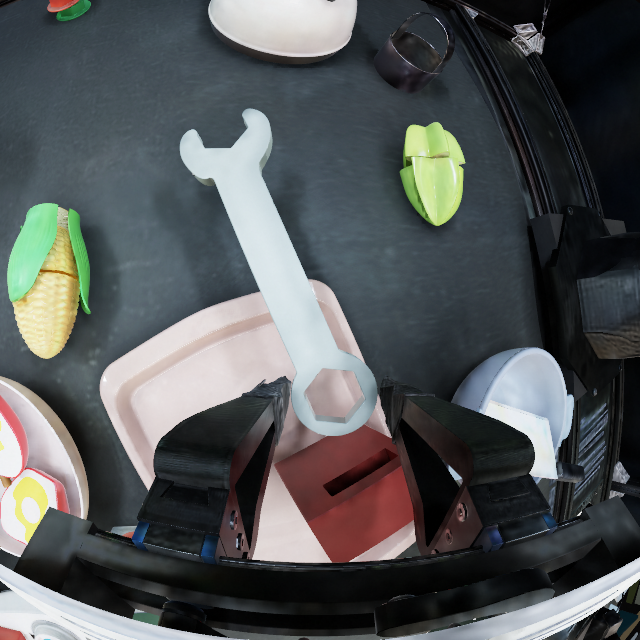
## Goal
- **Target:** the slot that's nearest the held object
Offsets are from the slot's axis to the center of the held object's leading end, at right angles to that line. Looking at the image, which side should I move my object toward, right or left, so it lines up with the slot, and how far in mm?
Left, 3.8 mm
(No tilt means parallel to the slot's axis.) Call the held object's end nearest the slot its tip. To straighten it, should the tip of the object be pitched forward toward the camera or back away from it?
The tip should be pitched back away from the camera.
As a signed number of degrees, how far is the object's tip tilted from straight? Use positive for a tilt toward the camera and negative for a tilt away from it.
+3°
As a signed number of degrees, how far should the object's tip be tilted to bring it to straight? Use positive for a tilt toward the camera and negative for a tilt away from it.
-3°
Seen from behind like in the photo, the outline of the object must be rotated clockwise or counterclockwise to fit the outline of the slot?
counterclockwise
